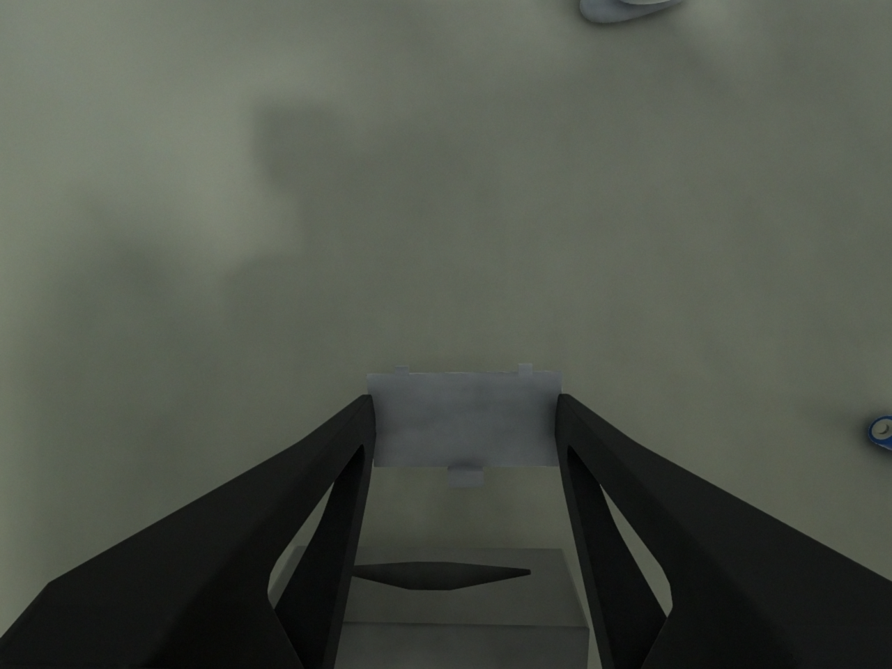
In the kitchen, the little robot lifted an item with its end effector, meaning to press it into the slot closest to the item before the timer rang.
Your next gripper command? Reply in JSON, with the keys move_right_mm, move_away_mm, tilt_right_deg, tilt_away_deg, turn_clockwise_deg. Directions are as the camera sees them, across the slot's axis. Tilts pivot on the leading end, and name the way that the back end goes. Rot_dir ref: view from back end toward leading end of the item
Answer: {"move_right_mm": -11.9, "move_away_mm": -4.8, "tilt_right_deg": 0, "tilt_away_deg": 1, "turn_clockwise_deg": 0}
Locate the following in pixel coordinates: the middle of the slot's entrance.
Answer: [430, 575]
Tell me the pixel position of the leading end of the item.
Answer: [465, 483]
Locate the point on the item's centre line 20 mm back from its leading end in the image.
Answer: [464, 424]
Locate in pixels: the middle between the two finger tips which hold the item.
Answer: [464, 409]
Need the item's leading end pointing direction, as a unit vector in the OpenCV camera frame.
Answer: [0.03, 0.97, 0.22]
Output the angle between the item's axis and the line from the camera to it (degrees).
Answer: 56
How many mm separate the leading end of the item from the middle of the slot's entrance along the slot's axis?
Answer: 29 mm
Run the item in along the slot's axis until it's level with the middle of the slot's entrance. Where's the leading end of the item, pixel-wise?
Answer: [467, 562]
